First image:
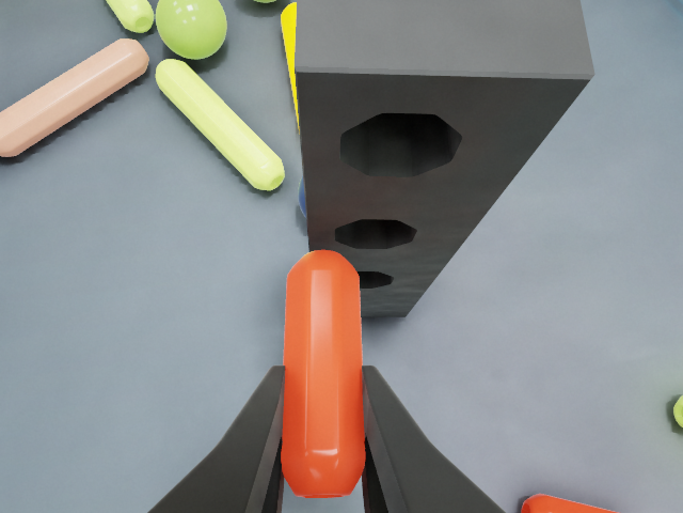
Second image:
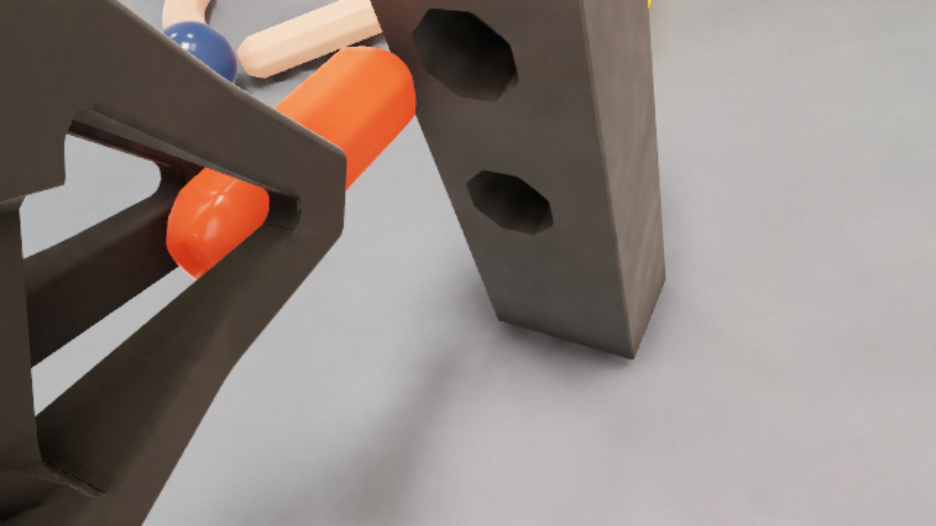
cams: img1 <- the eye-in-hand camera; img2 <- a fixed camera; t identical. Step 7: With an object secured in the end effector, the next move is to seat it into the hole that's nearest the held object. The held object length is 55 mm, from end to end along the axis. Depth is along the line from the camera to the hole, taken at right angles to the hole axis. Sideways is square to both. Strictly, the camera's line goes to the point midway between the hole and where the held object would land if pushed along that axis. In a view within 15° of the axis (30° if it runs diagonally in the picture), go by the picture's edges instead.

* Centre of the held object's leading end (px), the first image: (323, 260)
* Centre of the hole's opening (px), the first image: (374, 235)
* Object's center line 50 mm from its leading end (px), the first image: (322, 471)
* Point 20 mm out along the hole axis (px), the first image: (376, 310)
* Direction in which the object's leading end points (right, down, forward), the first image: [-0.02, -0.87, 0.50]
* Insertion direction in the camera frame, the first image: [0.00, -0.95, 0.32]
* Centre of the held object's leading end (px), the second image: (388, 75)
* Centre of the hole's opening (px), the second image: (464, 57)
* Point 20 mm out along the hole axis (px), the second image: (415, 132)
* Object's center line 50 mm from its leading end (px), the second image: (216, 243)
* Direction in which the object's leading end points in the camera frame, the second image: [0.46, -0.66, 0.60]
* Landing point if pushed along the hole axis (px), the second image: (405, 51)
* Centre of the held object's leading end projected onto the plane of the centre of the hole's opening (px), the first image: (323, 235)
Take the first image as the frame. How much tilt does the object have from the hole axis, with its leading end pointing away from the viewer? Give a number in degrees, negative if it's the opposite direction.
11
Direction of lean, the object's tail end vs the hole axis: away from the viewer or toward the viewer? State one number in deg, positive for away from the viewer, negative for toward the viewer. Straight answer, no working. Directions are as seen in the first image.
-11
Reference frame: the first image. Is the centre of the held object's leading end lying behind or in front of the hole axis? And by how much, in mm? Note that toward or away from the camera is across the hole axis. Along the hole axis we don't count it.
In front, 0.3 mm
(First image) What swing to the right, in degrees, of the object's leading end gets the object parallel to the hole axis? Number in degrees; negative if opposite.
1
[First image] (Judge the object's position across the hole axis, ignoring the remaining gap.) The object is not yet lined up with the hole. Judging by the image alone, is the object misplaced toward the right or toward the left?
Toward the left
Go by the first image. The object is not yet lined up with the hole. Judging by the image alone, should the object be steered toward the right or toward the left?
Toward the right
